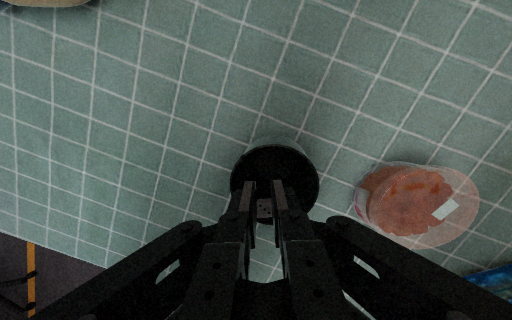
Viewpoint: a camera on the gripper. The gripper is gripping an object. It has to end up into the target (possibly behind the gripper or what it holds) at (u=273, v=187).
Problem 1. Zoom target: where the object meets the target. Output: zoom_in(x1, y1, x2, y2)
zoom_in(160, 80, 360, 280)
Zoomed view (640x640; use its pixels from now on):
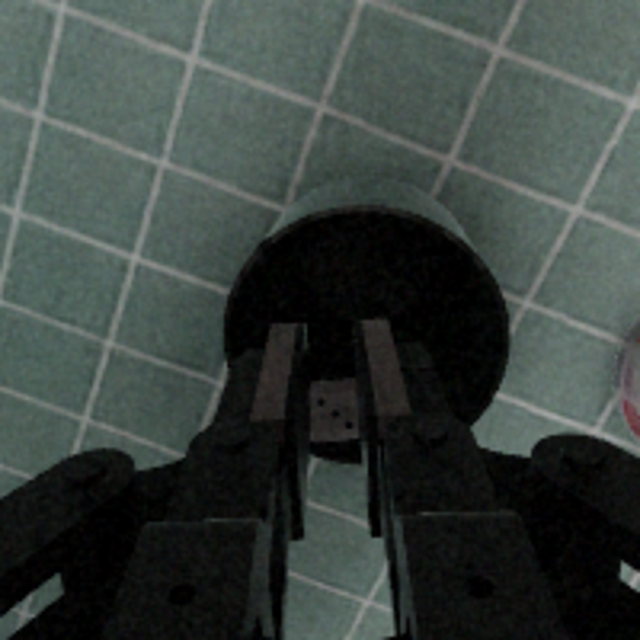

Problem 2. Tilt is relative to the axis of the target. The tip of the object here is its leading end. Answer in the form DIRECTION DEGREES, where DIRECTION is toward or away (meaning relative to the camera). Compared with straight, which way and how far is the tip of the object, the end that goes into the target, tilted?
away 24

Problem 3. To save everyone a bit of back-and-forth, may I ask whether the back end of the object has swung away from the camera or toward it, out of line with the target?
Toward

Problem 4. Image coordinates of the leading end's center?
(334, 405)

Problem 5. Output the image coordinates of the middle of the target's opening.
(363, 344)

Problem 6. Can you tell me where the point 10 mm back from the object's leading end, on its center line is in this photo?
(334, 412)

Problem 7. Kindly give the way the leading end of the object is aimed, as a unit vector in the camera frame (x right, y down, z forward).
[0.04, 0.09, 0.99]

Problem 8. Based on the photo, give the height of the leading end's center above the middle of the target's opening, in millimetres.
33.7

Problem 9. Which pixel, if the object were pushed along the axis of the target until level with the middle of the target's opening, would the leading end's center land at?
(342, 338)
